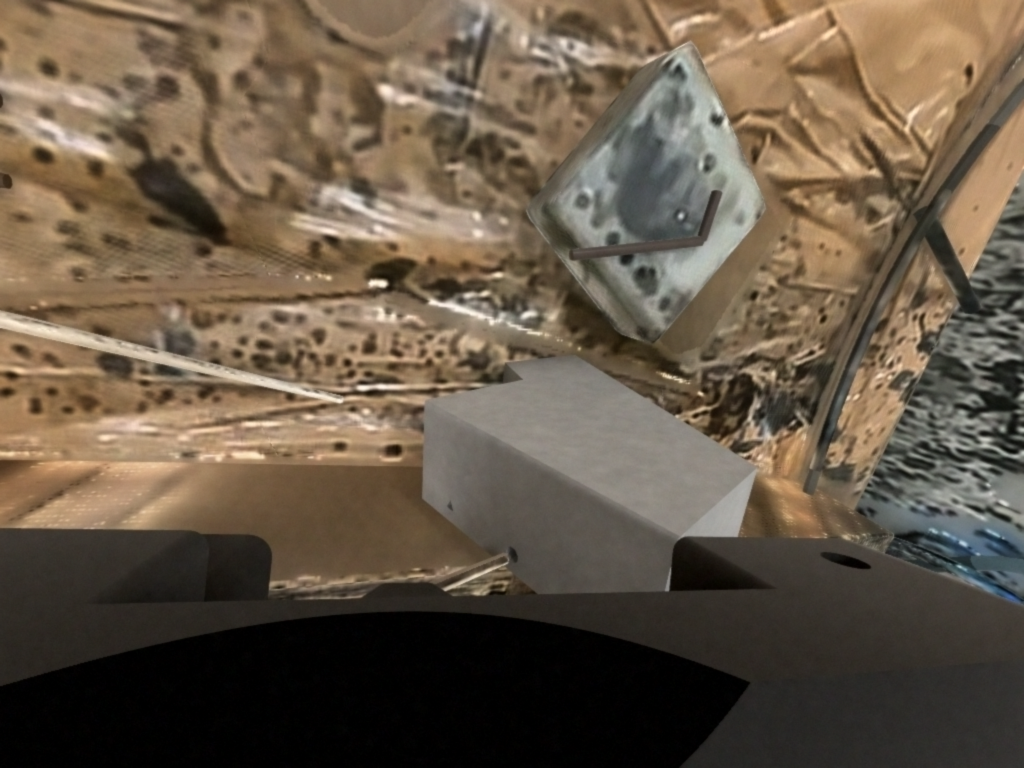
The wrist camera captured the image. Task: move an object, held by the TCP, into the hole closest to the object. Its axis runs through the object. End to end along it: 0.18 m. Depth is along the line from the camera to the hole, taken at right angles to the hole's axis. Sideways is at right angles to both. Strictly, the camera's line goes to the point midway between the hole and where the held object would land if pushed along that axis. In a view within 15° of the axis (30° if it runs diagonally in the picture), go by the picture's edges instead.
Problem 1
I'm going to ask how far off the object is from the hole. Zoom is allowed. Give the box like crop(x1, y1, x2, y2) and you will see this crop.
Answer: crop(450, 510, 550, 610)
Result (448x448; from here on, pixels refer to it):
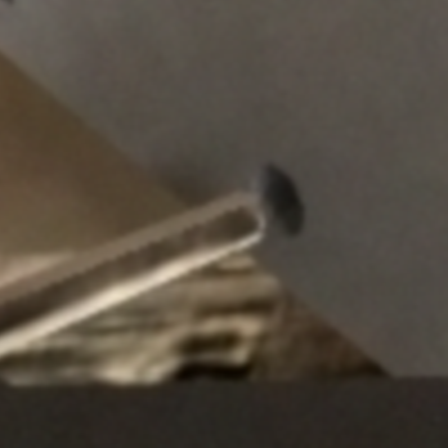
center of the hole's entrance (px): [277, 201]

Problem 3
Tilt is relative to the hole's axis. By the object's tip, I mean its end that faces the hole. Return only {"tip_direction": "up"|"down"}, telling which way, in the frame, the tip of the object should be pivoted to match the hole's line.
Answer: {"tip_direction": "up"}

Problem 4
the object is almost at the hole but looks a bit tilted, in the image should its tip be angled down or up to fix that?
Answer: its tip should be angled up.
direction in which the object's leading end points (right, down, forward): [0.84, -0.14, 0.53]

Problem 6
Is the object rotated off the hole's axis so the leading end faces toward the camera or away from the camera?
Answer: toward

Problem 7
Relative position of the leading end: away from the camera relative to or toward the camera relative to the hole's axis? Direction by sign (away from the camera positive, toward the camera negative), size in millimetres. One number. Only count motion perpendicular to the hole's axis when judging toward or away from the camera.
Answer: 0.5
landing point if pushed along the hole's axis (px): [273, 202]
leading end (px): [256, 212]
